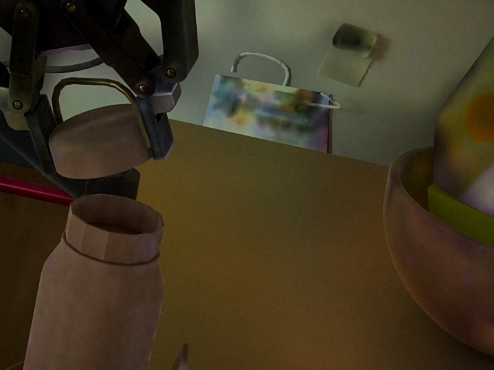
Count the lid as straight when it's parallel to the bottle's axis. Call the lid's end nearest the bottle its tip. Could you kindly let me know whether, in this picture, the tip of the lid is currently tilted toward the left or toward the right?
The tip is tilted toward the right.
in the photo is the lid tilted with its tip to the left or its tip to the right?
right
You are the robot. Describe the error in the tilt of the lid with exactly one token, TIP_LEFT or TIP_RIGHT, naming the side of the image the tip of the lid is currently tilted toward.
TIP_RIGHT
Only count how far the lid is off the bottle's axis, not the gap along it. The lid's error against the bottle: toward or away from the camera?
Toward
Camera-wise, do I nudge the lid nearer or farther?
farther
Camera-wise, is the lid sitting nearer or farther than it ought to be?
nearer
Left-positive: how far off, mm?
10.7 mm
